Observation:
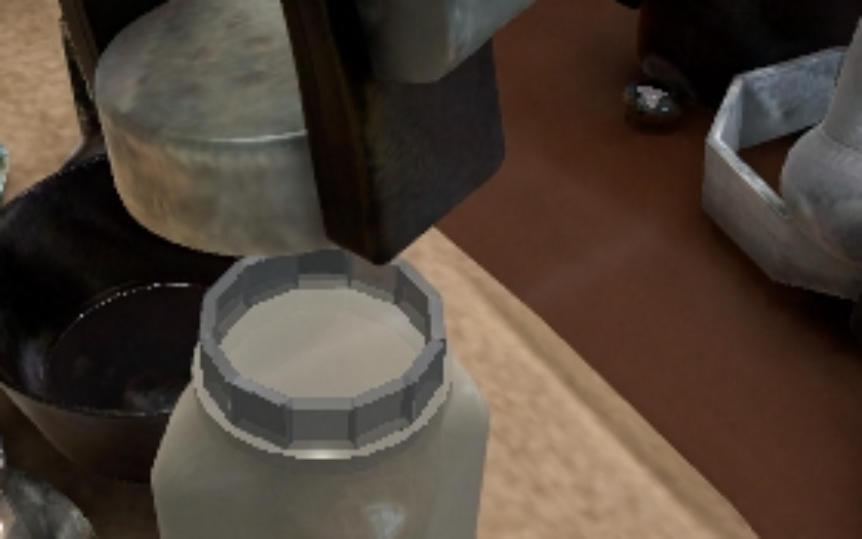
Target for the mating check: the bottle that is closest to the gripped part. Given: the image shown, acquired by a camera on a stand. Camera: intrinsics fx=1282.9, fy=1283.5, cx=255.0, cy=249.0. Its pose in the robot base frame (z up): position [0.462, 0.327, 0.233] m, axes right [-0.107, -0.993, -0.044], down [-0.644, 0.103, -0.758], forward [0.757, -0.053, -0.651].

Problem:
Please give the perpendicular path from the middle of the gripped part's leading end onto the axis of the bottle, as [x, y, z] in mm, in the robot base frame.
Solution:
[5.4, -5.2, 0.0]
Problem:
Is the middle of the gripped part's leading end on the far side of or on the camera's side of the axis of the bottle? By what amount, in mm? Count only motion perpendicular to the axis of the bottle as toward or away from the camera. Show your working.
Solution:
Bottom at (282,157), bottle at (321,317)
Gap along the axis ≈ 32.7 mm
Pushed straight on, it lands at (289,347)
Its miss has a component of 29.9 px towards the camera
Scale that way ≈ 5.0 px/mm
Offset = 29.9 / 5.0 = 6.0 mm
Answer: 6.0 mm to the camera's side
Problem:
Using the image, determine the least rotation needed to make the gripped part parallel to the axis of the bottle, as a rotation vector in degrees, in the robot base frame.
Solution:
[5, -3, 0]
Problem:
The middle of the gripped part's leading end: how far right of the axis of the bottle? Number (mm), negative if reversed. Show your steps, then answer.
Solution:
Bottom at (282,157), bottle at (321,317)
Gap along the axis ≈ 32.7 mm
Pushed straight on, it lands at (289,347)
Its miss has a component of 32.5 px left
Scale that way ≈ 7.13 px/mm
Offset = 32.5 / 7.13 = 4.6 mm
Answer: -4.6
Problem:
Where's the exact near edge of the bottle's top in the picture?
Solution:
(324,410)
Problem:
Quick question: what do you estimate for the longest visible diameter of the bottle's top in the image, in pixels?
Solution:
247
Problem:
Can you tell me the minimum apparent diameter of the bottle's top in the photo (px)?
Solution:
170
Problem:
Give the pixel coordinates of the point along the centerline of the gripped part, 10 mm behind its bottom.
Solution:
(272,87)
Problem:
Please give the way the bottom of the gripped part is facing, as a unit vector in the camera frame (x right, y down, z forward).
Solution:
[0.13, 0.78, 0.61]
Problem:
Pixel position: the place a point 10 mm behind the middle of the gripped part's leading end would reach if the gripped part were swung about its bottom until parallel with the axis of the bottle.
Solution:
(279,89)
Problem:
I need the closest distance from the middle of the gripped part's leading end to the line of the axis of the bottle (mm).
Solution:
7.5
